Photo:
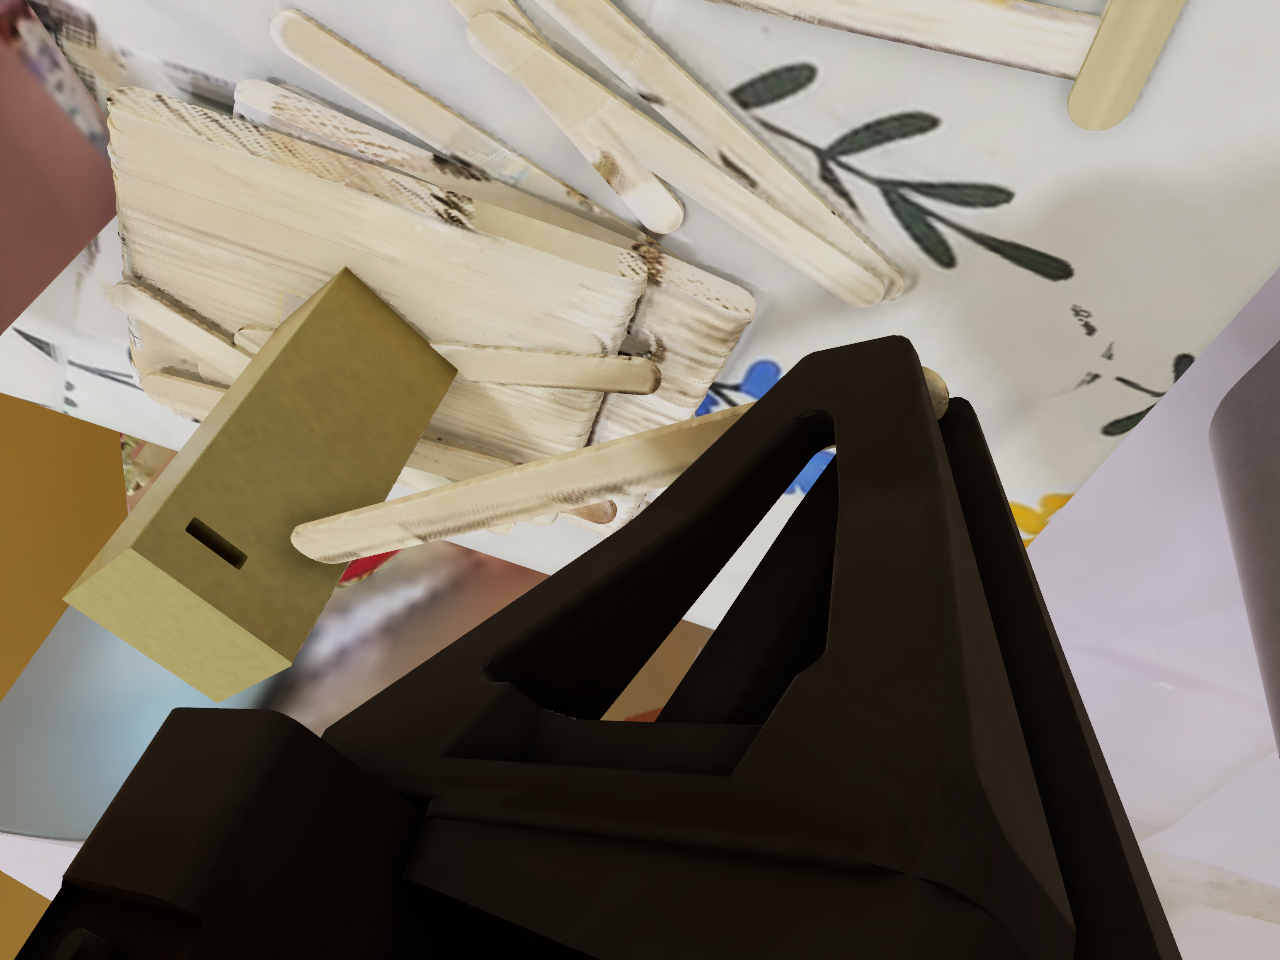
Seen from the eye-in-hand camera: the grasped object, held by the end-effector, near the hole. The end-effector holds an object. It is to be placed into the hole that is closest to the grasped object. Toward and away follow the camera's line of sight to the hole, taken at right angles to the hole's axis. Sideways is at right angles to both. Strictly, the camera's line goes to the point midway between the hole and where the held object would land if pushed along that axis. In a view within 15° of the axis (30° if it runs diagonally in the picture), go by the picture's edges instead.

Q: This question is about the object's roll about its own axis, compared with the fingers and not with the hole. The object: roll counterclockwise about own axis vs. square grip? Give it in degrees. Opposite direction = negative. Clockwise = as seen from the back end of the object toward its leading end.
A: +4

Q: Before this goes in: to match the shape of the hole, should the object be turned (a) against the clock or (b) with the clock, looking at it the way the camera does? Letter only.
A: b

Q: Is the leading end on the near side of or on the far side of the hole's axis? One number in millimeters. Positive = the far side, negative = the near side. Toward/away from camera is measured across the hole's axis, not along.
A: +6

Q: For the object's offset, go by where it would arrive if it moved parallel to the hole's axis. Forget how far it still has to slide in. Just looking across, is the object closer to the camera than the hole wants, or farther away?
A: farther away

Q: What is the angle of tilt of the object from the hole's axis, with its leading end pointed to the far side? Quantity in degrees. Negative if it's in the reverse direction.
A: 0

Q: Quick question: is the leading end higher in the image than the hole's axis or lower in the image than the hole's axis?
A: lower

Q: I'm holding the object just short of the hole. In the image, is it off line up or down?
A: down

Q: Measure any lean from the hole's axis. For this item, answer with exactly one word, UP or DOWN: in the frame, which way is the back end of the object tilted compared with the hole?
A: DOWN

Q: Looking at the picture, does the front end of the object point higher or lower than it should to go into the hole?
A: higher
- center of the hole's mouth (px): (217, 543)
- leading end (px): (302, 548)
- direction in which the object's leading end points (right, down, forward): [-0.81, 0.20, 0.55]
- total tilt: 12°
